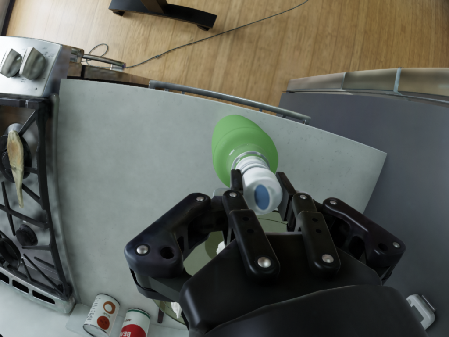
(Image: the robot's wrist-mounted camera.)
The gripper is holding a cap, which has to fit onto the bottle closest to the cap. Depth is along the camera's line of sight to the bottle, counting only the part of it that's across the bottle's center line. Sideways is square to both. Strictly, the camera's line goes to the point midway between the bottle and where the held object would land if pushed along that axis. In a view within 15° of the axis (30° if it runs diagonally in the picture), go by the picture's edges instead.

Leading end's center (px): (258, 186)
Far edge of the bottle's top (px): (262, 194)
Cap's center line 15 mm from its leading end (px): (261, 196)
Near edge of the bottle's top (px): (248, 166)
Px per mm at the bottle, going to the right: 1.3
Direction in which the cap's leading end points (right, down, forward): [-0.01, -0.39, 0.92]
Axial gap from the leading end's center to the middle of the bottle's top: 3.6 mm
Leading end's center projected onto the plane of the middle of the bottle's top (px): (257, 184)
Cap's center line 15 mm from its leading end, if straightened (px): (262, 194)

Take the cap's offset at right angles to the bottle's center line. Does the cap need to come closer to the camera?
Yes.

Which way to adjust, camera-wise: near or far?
Near.

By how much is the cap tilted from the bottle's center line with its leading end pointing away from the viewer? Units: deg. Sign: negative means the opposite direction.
-2
